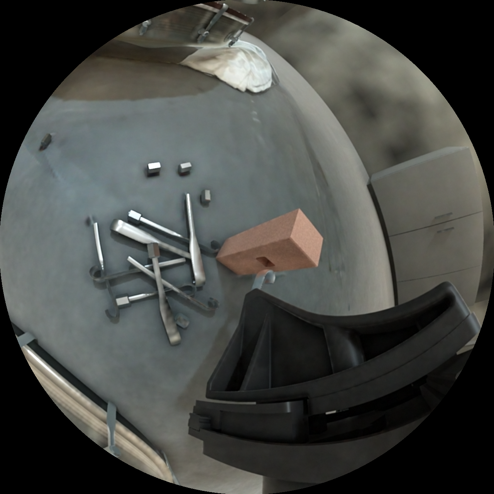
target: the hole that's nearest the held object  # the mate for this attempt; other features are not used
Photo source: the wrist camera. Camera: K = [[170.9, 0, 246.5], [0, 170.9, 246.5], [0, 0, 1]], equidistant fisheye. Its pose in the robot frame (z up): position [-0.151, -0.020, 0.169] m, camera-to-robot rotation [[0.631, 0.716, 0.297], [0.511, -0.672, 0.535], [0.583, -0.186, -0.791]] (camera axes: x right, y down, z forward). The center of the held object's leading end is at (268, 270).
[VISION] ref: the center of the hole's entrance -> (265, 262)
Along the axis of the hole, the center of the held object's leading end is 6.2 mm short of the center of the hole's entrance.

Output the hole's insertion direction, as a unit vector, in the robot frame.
[-0.18, 0.98, 0.00]
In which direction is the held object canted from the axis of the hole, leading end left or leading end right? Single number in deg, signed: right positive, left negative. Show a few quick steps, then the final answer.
Leading end at (268, 270)
10 mm back along its center line: (264, 281)
If it were straight, that would be at (264, 281)
The difference has a component of 0.2 px right
At about 1.24 px/mm, that's 0.2 / 1.24 = 0.2 mm
Its back end leans asin(0.2 / 10) = 1° that way, so its leading end points left
Answer: -1
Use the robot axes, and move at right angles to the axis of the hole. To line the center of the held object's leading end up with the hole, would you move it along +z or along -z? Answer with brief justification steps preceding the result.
Move right ≈ -5.2 mm, along [0.80, 0.15, 0.59]
Move to the far side ≈ 0.4 mm, along [0.58, 0.11, -0.81]
z: -5.2 × 0.59 + 0.4 × -0.81 = -3.4 mm
Answer: -z
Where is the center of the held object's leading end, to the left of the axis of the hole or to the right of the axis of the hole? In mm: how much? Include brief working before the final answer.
Leading end at (268, 270), hole at (265, 262)
Gap along the axis ≈ 6.2 mm
Pushed straight in, it lands at (271, 264)
Its miss has a component of 6.2 px right
Scale that way ≈ 1.18 px/mm
Offset = 6.2 / 1.18 = 5.3 mm
Answer: right, 5.3 mm
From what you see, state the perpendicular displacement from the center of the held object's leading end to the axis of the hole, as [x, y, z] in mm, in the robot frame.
[-3.9, -0.7, -3.4]
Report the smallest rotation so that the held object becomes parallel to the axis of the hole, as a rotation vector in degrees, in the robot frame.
[0, 0, -1]
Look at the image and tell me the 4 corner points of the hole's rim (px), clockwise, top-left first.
(254, 258), (264, 256), (276, 265), (266, 267)
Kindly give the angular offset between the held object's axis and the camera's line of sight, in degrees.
67°
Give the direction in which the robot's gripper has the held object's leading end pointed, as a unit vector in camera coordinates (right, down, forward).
[0.37, -0.80, 0.47]
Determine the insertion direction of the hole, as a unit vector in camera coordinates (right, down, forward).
[0.39, -0.79, 0.47]
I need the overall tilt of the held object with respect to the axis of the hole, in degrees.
1°
